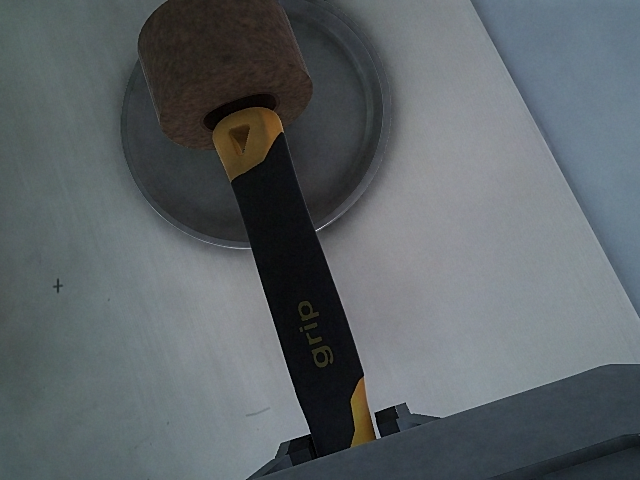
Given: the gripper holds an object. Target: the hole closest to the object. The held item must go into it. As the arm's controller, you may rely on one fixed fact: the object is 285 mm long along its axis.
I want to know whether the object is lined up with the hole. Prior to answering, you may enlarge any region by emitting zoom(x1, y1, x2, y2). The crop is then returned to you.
zoom(60, 10, 400, 350)
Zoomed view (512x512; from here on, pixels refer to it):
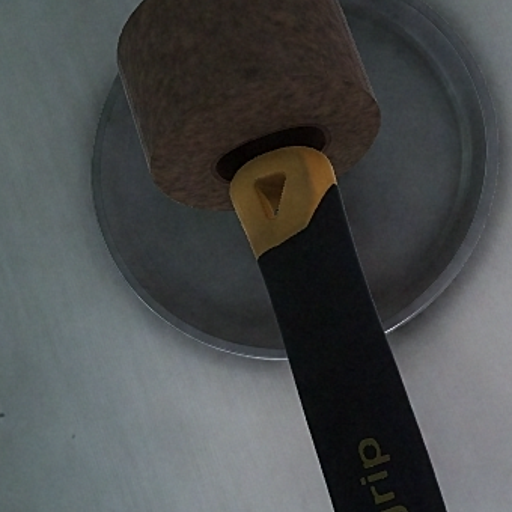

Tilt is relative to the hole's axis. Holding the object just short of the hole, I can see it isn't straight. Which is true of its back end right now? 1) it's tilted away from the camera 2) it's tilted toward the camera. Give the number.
2

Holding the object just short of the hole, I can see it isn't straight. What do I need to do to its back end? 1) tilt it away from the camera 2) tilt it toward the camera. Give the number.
1

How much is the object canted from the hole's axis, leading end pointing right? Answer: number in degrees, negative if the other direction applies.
1

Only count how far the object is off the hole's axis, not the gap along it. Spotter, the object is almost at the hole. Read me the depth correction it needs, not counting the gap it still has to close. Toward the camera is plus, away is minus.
-5.0 mm

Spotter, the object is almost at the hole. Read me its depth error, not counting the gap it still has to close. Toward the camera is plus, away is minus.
+5.0 mm
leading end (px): (275, 164)
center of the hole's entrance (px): (272, 155)
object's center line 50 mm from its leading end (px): (315, 290)
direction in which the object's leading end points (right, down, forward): [-0.31, -0.92, 0.25]
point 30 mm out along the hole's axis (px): (297, 230)
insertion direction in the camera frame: [-0.33, -0.93, 0.13]
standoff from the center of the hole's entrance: 6.2 mm
